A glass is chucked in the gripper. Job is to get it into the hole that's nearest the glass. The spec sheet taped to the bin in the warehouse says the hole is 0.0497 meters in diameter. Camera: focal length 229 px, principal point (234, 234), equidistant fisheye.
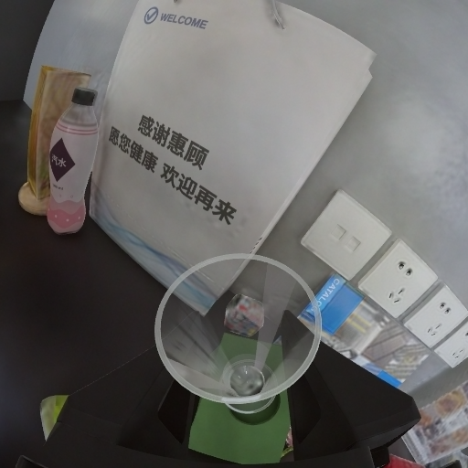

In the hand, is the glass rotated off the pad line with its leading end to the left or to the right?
right

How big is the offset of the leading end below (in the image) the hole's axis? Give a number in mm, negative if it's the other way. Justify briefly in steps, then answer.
Leading end at (248, 386), hole at (253, 400)
Gap along the axis ≈ 33.7 mm
Pushed straight in, it lands at (248, 388)
Its miss has a component of 12.3 px toward the top of the picture
Scale that way ≈ 0.99 px/mm
Offset = 12.3 / 0.99 = 12.4 mm
Answer: -12.4

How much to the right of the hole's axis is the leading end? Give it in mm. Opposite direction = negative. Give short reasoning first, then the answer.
Leading end at (248, 386), hole at (253, 400)
Gap along the axis ≈ 33.7 mm
Pushed straight in, it lands at (248, 388)
Its miss has a component of 5.3 px to the left
Scale that way ≈ 1.07 px/mm
Offset = 5.3 / 1.07 = 5.0 mm
Answer: -5.0

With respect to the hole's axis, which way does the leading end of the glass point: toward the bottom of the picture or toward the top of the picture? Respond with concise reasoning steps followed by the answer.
Leading end at (248, 386)
50 mm back along its center line: (246, 375)
If it were straight, that would be at (247, 381)
The difference has a component of 5.8 px toward the top of the picture
At about 1.53 px/mm, that's 5.8 / 1.53 = 3.8 mm
Its back end leans asin(3.8 / 50) = 4° that way, so its leading end points toward the bottom of the picture
Answer: down
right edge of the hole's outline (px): (280, 398)
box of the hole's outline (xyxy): [226, 376, 280, 425]
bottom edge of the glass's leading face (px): (248, 413)
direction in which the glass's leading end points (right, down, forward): [0.08, 0.72, 0.69]
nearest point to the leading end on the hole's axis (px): (254, 400)
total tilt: 4 deg
